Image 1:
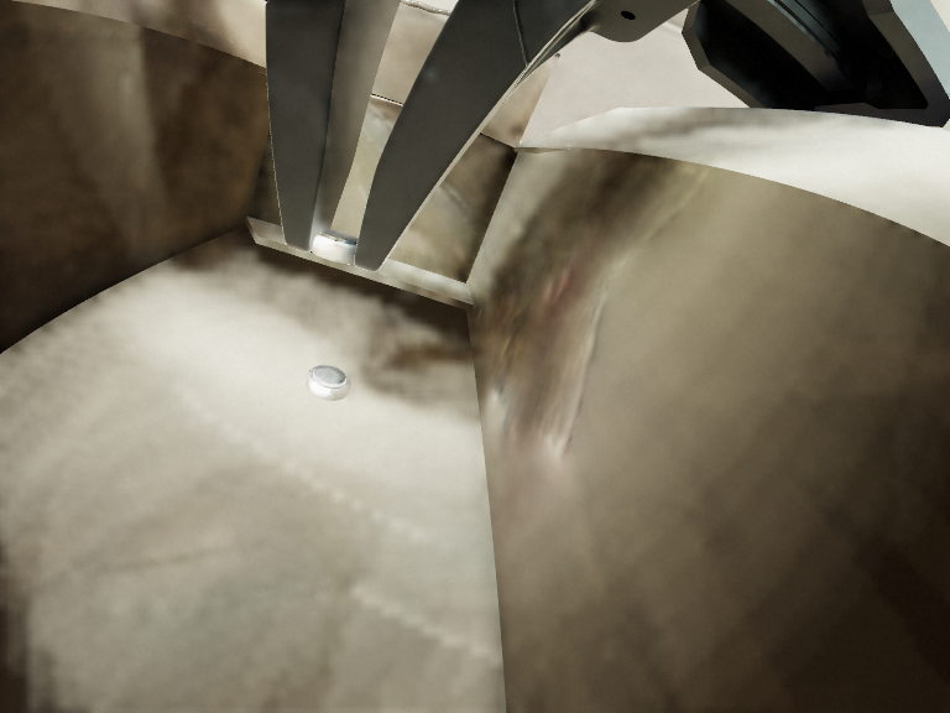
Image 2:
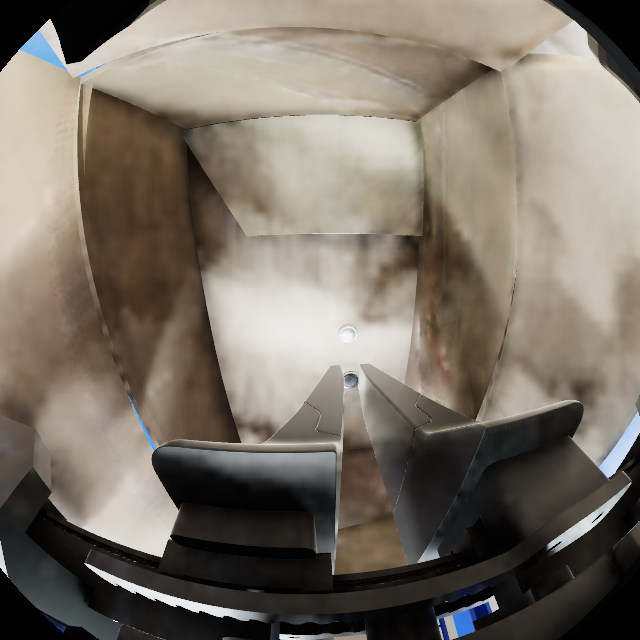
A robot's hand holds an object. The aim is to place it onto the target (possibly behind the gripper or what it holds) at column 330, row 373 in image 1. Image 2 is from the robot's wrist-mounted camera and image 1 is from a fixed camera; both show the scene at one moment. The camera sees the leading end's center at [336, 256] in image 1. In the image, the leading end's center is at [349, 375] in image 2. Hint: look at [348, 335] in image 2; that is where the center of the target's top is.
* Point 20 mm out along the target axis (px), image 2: [355, 357]
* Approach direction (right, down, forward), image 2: [-0.05, -0.40, 0.91]
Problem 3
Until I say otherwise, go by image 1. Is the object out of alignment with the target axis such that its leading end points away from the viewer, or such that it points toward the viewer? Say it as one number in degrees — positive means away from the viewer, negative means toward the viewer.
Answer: -4.8
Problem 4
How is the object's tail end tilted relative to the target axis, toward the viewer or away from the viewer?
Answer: Away
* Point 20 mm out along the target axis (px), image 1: [353, 278]
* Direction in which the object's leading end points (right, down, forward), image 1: [-0.34, 0.88, 0.33]
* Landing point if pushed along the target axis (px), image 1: [308, 383]
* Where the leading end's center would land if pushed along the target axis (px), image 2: [342, 345]
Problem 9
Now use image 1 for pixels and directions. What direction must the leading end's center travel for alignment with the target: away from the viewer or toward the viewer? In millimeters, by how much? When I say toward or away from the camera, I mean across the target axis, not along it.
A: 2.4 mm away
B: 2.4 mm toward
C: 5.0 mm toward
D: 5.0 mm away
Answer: D
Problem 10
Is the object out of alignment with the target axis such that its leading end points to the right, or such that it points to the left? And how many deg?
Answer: 0.1 degrees left
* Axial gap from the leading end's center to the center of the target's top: 24.6 mm
